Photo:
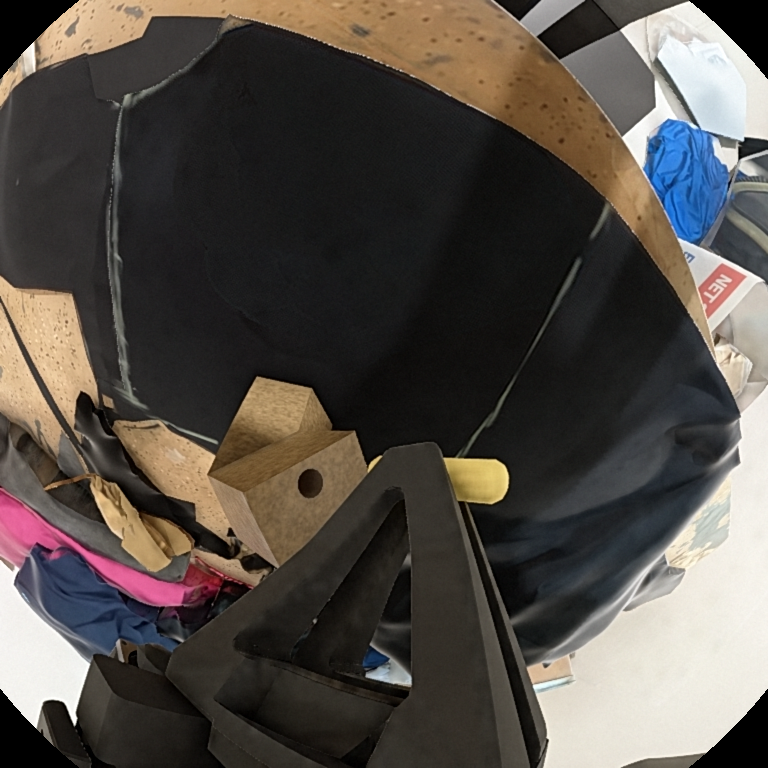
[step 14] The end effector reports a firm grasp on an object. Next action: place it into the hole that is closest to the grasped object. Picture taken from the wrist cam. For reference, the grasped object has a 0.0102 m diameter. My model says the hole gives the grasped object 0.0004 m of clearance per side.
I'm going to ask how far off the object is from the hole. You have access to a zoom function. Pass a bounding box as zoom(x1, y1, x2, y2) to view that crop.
zoom(280, 350, 550, 620)
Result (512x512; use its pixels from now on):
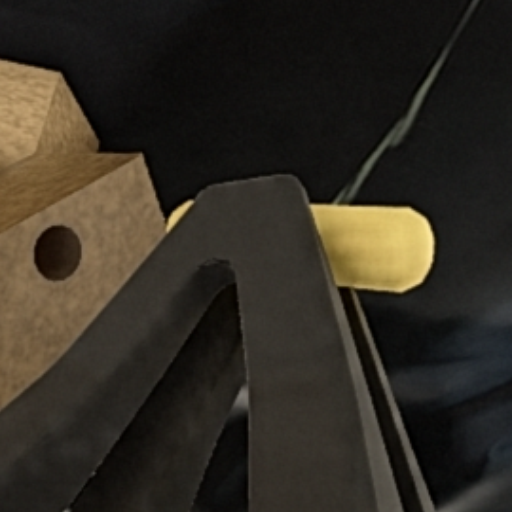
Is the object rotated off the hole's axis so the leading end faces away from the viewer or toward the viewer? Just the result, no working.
Toward
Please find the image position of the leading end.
(178, 230)
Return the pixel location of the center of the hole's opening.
(58, 253)
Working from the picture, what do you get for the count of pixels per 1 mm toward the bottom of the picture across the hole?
5.1
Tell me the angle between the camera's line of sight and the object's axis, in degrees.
50.6
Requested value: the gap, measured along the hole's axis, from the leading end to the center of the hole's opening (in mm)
32.5
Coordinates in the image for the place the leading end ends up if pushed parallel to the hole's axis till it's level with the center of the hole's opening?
(62, 214)
